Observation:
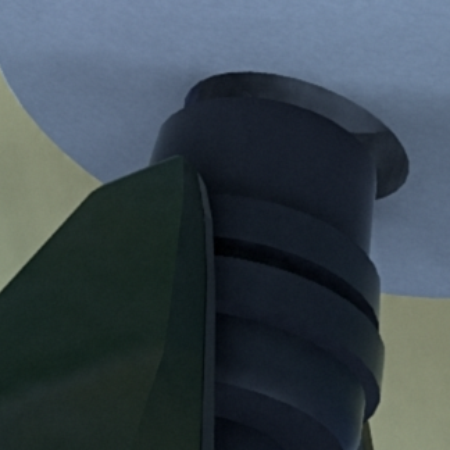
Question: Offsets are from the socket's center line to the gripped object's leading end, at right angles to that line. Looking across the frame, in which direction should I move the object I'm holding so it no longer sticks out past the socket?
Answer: To the right.
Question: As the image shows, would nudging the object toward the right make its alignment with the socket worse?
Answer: No
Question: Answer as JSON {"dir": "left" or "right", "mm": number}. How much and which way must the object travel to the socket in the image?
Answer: {"dir": "right", "mm": 2.5}
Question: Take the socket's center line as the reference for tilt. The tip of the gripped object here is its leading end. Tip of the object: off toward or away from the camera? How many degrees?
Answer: Away, 7°
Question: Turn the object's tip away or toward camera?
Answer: toward
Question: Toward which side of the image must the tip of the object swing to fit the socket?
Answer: Right
